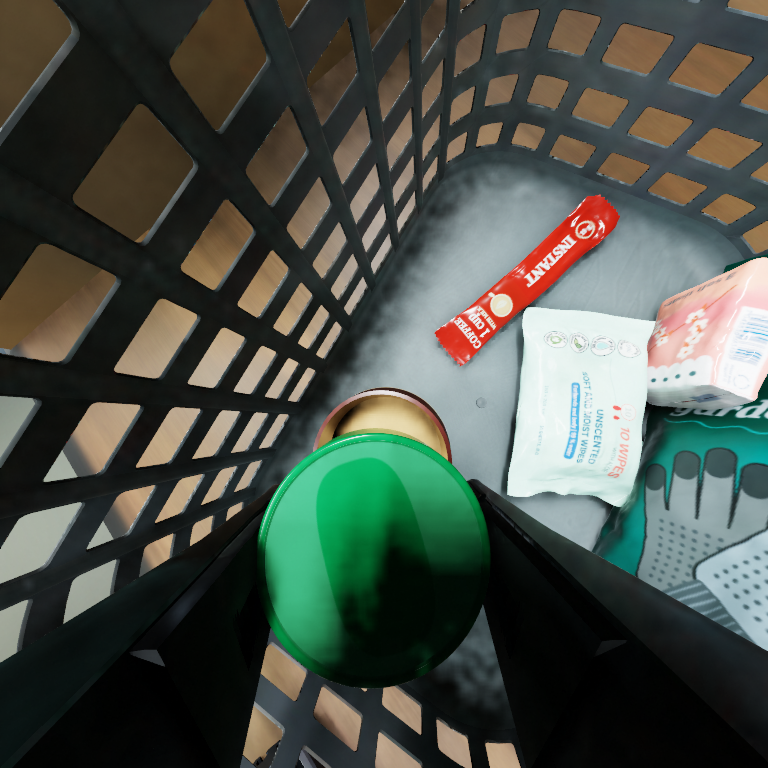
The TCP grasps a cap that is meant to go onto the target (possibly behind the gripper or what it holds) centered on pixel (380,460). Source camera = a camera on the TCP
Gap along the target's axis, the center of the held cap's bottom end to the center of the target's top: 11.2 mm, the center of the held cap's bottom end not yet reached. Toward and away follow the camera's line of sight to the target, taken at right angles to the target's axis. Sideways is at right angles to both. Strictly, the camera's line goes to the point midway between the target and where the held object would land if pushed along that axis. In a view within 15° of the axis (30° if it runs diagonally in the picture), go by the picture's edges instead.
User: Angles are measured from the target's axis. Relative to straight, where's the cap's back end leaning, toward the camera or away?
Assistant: It's leaning toward the camera.
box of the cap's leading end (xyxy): [281, 428, 465, 624]
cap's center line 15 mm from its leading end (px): (374, 543)
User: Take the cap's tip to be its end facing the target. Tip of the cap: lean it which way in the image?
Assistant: Right
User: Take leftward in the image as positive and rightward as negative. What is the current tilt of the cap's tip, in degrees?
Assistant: 6.3°
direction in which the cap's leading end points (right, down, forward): [-0.03, 0.13, 0.99]
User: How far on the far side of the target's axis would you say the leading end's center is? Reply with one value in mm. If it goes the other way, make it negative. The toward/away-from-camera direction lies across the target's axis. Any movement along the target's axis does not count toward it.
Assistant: 18.4
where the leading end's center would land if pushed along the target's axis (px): (378, 509)
